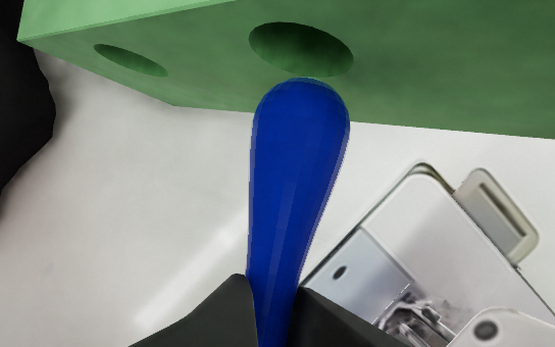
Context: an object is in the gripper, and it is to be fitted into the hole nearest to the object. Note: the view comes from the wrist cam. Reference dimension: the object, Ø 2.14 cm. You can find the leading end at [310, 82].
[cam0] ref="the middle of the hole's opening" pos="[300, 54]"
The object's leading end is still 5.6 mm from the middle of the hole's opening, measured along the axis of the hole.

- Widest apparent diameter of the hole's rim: 108 px
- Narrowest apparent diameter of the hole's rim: 50 px
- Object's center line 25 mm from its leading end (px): [288, 193]
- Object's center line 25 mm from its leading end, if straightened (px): [284, 192]
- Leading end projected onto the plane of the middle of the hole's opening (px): [315, 57]
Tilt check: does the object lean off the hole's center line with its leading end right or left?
Left
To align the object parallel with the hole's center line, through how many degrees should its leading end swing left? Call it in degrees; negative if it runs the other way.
-1.8
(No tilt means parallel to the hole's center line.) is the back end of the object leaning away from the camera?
no
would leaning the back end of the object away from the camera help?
yes
